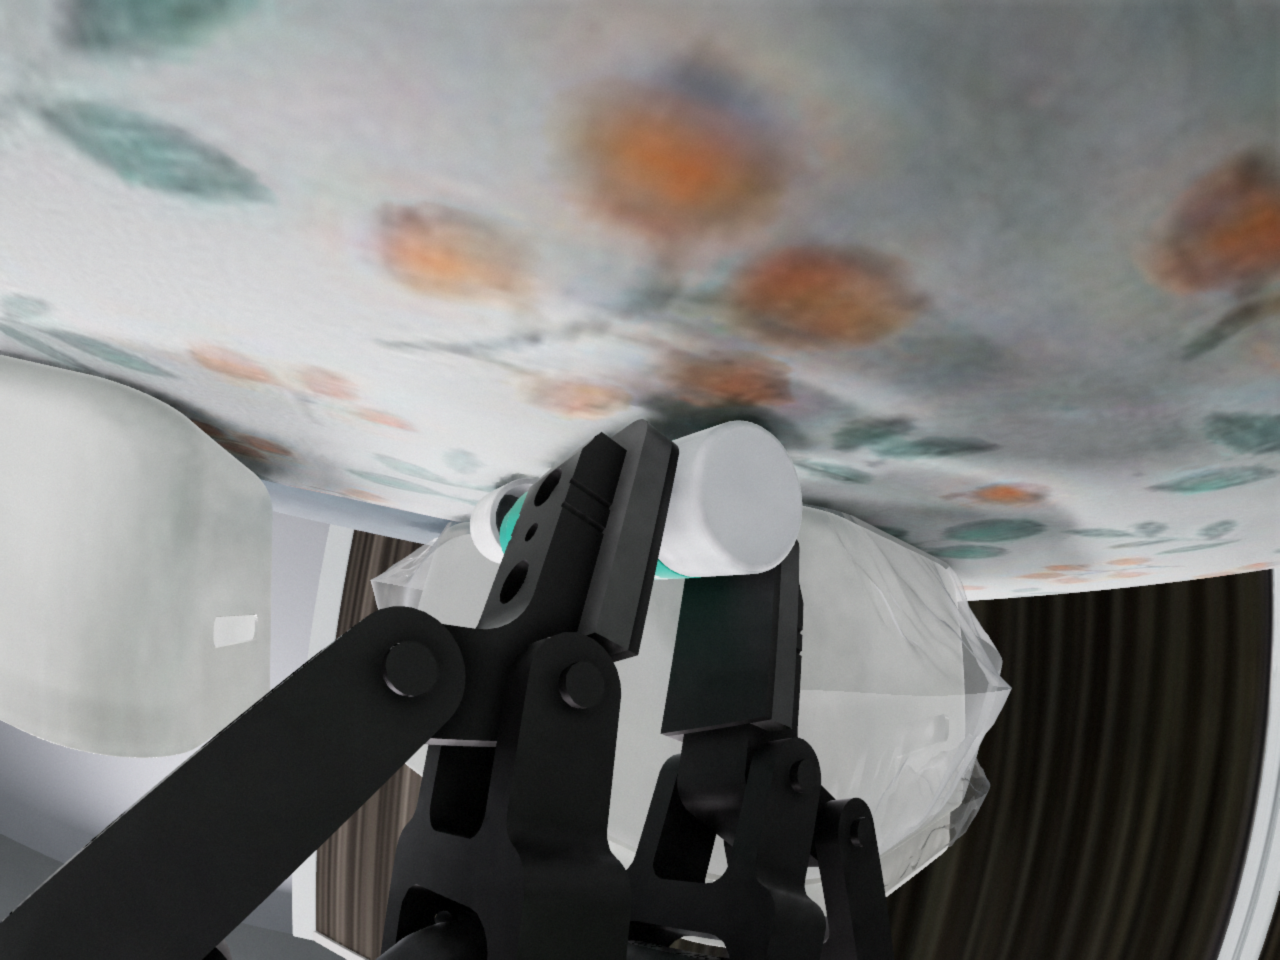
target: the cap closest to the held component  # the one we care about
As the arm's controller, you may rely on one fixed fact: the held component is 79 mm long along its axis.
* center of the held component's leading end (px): [533, 537]
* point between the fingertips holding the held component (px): [681, 532]
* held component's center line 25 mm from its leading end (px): [580, 528]
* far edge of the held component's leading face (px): [565, 529]
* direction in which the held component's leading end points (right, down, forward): [-0.57, 0.16, 0.81]
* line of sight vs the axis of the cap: 20°
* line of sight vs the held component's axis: 25°
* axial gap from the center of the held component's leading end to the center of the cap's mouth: 14.4 mm
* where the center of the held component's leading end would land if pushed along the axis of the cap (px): [516, 541]

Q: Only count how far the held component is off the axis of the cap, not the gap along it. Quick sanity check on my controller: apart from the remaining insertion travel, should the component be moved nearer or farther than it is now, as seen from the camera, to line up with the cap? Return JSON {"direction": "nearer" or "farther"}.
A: {"direction": "farther"}

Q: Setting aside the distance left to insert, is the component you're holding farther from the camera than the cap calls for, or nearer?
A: Nearer

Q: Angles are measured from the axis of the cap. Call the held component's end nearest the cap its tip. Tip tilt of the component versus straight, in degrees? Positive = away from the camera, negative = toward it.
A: -5°

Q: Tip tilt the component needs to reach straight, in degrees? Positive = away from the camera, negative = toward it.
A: +5°

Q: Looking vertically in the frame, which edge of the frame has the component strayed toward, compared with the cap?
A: The bottom edge
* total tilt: 5°
